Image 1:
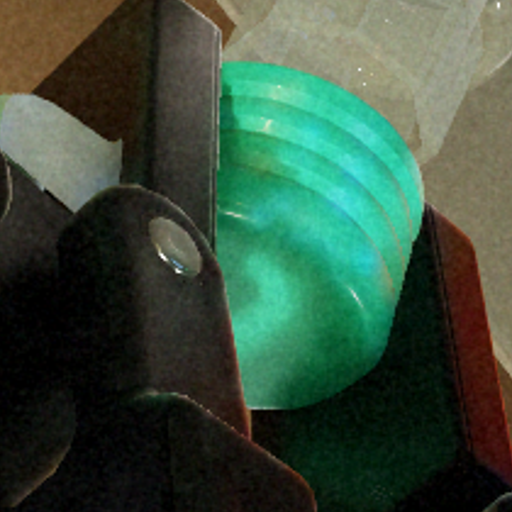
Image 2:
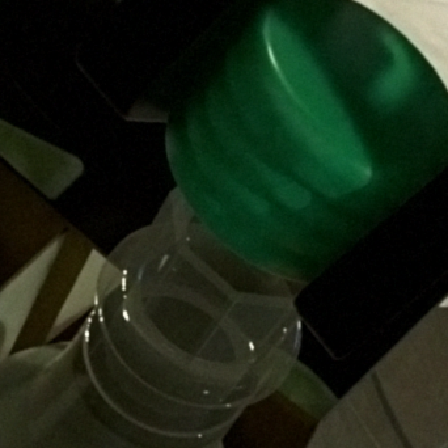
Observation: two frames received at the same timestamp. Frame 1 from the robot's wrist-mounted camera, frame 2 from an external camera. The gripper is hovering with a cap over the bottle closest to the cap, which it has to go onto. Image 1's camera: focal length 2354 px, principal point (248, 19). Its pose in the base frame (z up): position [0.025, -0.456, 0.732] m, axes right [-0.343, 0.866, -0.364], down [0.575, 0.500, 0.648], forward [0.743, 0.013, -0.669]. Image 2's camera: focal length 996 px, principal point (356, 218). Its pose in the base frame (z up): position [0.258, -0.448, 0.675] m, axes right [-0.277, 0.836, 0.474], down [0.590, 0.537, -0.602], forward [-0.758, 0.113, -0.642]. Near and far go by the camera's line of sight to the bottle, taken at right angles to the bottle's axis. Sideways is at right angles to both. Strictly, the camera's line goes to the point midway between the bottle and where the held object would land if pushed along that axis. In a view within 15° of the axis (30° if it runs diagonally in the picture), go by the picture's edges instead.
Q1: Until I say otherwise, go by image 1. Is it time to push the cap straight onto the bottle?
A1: No. Swing the cap's rear end 6.9° left, pivoting on its leading end. Move the cap 1.6 mm right. Then guide it straight on.
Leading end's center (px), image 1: (275, 164)
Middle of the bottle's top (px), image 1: (327, 104)
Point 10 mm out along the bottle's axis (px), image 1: (287, 185)
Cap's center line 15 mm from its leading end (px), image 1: (231, 300)
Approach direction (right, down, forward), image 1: [0.36, -0.65, 0.67]
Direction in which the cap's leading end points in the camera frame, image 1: [0.25, -0.68, 0.69]
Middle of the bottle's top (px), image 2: (255, 233)
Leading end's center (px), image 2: (273, 181)
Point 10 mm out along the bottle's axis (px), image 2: (295, 176)
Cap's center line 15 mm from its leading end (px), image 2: (357, 91)
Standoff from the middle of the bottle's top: 8.3 mm
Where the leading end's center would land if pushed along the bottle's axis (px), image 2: (241, 229)
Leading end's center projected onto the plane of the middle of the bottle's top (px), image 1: (309, 99)

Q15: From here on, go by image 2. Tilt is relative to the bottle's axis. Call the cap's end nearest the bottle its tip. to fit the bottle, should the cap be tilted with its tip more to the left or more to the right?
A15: right

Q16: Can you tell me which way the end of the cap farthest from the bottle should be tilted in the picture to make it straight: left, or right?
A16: Left
